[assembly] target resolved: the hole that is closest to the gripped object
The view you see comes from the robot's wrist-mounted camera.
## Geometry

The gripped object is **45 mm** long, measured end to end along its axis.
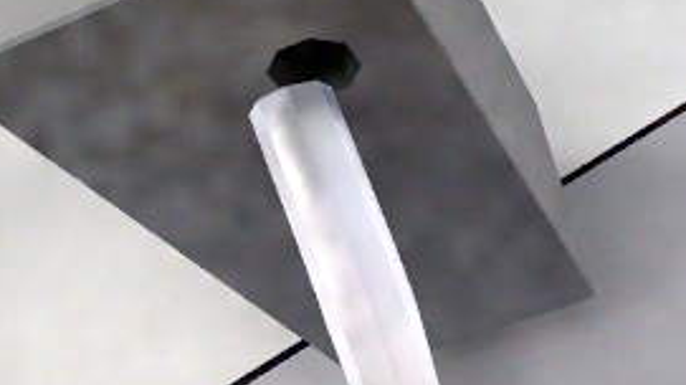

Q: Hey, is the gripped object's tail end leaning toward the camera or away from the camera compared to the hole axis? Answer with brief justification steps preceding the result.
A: If it were straight, the gripped object would be seen about 53° from end-on
It's seen about 70° from end-on
Its tail end leans 70 - 53 = 17° away from the camera, so its leading end points toward the camera
So: away
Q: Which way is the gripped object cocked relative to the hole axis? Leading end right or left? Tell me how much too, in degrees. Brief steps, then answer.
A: Leading end at [290, 100]
20 mm back along its center line: [360, 292]
If it were straight, that would be at [317, 283]
The difference has a component of 40.8 px right
At about 11.19 px/mm, that's 40.8 / 11.19 = 3.6 mm
Its tail end leans asin(3.6 / 20) = 10° that way, so its leading end points left
So: left, 10°
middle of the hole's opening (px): [314, 69]
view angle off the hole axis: 52°
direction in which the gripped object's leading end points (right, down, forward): [-0.35, -0.89, 0.28]
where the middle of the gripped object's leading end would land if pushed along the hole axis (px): [286, 73]
